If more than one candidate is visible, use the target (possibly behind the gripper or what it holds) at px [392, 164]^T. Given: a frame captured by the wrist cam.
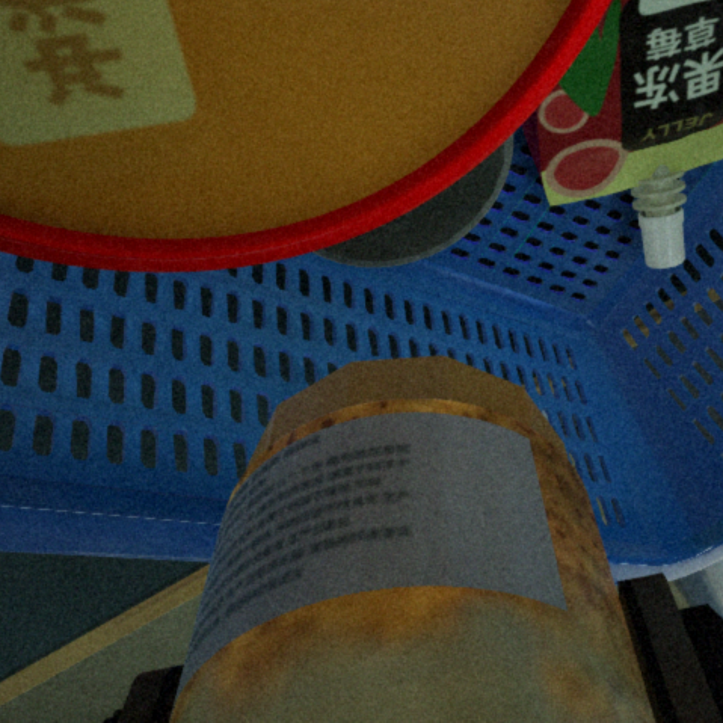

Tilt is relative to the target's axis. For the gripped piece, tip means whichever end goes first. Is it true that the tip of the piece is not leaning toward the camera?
Yes
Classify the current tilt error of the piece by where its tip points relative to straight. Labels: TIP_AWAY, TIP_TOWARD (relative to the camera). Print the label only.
TIP_AWAY
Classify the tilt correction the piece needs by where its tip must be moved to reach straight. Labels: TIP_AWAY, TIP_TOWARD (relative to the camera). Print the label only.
TIP_TOWARD
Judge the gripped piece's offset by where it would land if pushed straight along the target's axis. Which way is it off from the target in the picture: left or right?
Left
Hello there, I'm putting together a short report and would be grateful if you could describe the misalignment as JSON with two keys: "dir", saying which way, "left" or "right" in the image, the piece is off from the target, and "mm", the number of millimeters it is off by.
{"dir": "left", "mm": 22}
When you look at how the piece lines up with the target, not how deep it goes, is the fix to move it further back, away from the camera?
No
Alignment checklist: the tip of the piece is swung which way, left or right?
right
